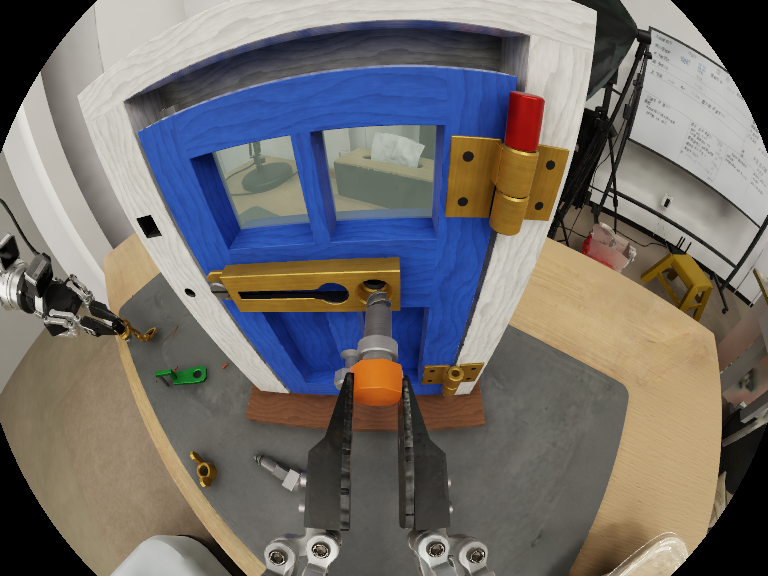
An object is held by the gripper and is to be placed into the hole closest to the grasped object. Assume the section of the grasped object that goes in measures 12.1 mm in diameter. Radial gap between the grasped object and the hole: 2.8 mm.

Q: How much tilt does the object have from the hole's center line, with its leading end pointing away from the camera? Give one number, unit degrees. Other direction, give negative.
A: 0
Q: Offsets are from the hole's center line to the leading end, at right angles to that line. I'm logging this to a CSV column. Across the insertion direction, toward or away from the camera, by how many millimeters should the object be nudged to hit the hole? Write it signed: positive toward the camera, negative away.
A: -2.5
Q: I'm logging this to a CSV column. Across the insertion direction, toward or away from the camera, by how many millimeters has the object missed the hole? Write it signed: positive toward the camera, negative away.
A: 2.5
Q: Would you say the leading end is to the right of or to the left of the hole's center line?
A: Right
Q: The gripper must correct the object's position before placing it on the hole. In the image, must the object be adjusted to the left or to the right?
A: To the left
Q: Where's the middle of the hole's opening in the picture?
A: (374,292)
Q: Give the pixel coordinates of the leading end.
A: (379,290)
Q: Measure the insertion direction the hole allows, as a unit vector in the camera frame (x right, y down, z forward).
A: [0.01, -0.74, 0.68]
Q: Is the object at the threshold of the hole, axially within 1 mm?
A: Yes
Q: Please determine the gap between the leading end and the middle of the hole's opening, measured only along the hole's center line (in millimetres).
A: 0.4 mm
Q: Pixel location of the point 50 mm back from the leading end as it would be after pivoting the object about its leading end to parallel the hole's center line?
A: (376,385)
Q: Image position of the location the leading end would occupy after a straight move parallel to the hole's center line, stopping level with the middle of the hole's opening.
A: (379,289)
